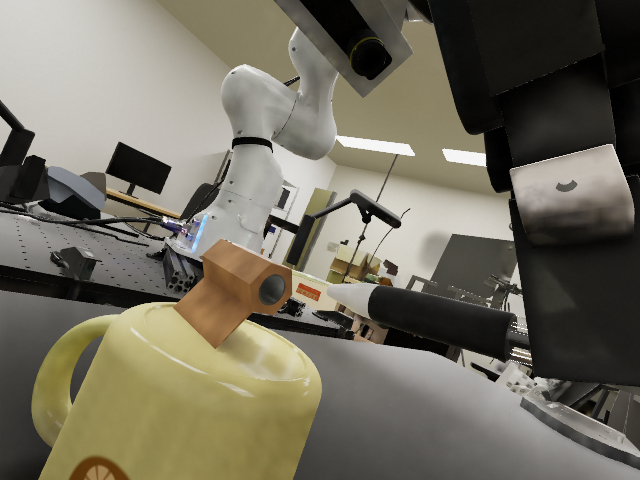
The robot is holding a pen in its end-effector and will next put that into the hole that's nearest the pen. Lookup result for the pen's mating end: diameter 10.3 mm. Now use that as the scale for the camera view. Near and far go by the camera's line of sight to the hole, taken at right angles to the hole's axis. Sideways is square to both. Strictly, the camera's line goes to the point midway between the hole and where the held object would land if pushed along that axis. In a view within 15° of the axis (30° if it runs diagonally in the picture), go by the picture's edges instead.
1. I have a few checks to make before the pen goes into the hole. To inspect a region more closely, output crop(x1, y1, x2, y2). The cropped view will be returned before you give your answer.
crop(260, 140, 500, 380)
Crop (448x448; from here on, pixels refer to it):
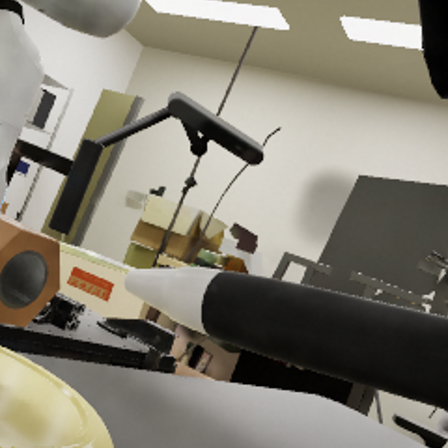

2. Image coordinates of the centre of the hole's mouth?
[23, 279]

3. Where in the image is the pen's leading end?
[130, 280]

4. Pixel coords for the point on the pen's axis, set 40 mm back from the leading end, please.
[357, 339]

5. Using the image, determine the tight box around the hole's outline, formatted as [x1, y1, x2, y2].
[1, 254, 44, 304]

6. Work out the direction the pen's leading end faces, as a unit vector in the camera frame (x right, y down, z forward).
[-0.73, -0.09, 0.68]

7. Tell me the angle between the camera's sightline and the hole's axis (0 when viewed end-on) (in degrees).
42°

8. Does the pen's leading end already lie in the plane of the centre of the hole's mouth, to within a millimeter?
no

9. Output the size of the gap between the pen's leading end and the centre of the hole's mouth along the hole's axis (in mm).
29.6 mm

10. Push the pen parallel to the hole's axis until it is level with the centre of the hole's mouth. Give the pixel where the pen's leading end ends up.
[30, 232]

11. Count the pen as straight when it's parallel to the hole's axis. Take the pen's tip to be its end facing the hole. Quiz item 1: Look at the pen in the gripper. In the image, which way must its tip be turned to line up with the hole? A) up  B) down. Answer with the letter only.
A

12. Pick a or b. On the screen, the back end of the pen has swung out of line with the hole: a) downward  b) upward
b
